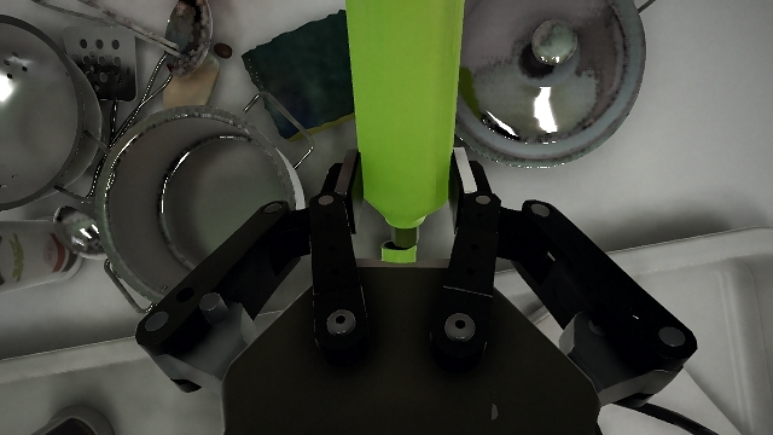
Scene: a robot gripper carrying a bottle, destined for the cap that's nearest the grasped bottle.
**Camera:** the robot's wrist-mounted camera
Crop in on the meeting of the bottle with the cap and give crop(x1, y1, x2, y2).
crop(330, 140, 480, 290)
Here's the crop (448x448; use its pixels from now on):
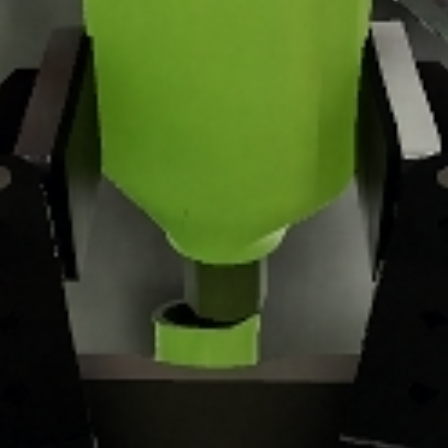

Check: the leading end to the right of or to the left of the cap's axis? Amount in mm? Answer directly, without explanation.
3.5 mm right

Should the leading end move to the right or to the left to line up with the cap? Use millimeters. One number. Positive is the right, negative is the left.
-3.5

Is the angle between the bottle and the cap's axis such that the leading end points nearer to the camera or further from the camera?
further

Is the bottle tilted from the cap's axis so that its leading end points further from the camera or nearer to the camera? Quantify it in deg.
21° further

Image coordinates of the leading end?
(225, 296)

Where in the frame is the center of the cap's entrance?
(206, 313)

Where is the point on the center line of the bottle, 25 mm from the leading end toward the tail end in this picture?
(224, 176)

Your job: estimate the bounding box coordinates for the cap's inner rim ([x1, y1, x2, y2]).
[161, 300, 250, 328]

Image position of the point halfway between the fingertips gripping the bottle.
(224, 64)

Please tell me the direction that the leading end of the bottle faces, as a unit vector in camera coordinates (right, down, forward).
[0.04, 0.82, 0.57]

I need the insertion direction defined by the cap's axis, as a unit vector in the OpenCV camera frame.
[0.02, 0.97, 0.24]

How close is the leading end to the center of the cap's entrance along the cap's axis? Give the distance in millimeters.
4.3 mm

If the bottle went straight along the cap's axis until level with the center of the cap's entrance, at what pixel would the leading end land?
(226, 319)

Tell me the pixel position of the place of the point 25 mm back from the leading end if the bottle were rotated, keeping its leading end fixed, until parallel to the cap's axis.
(224, 157)
